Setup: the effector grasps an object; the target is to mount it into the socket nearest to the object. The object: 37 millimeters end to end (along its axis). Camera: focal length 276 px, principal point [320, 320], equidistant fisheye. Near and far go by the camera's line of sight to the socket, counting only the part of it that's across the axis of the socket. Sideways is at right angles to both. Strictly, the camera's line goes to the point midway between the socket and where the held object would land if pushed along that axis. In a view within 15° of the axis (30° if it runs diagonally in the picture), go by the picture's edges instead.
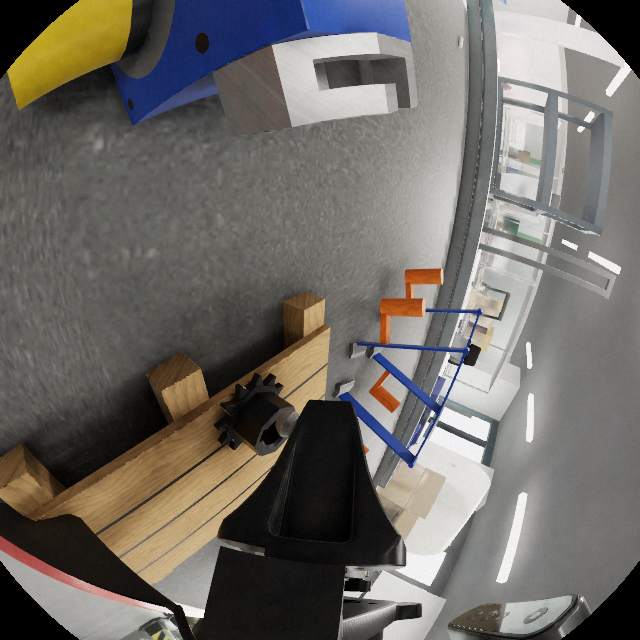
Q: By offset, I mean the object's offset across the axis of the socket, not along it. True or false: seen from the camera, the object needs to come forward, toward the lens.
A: False

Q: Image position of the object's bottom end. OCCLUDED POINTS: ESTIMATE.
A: [281, 419]

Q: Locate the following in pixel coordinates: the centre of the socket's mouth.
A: [275, 432]

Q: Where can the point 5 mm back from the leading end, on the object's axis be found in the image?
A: [288, 424]

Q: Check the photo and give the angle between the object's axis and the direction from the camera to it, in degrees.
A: 63

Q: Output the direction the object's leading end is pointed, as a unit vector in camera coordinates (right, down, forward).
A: [-0.81, -0.32, 0.50]

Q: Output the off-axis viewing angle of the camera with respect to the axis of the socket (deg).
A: 64

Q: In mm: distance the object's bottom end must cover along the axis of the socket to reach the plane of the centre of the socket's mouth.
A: 6.3 mm

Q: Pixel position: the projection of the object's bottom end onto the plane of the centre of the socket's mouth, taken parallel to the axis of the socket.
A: [273, 413]

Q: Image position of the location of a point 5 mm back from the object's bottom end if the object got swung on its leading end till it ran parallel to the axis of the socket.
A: [288, 424]

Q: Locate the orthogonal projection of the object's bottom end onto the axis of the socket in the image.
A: [283, 437]
